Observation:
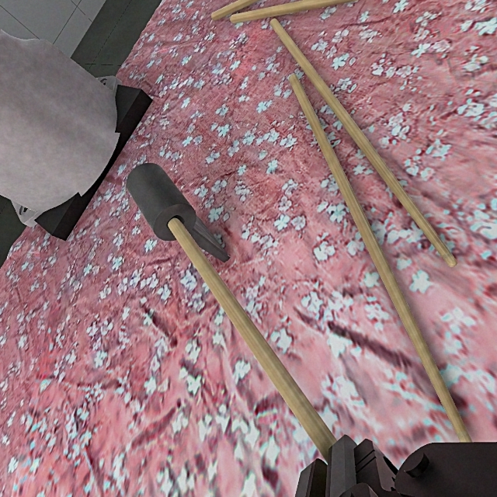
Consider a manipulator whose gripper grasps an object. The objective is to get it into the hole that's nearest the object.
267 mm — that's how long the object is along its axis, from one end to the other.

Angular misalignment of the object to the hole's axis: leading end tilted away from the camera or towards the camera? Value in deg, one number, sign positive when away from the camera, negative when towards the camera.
1
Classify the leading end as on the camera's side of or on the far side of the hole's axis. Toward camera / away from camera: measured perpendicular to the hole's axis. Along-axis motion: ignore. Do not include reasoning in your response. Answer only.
Camera's side
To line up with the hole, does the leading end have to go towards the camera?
No
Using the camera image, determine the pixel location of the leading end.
(172, 221)
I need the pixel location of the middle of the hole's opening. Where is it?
(175, 223)
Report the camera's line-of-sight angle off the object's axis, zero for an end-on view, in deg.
43 deg
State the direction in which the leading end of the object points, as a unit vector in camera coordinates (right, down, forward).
[-0.51, -0.61, 0.60]
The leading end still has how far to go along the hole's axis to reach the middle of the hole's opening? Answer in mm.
9 mm
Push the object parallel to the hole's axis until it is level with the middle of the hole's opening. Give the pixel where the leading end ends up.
(166, 213)
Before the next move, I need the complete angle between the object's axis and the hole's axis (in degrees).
1 deg
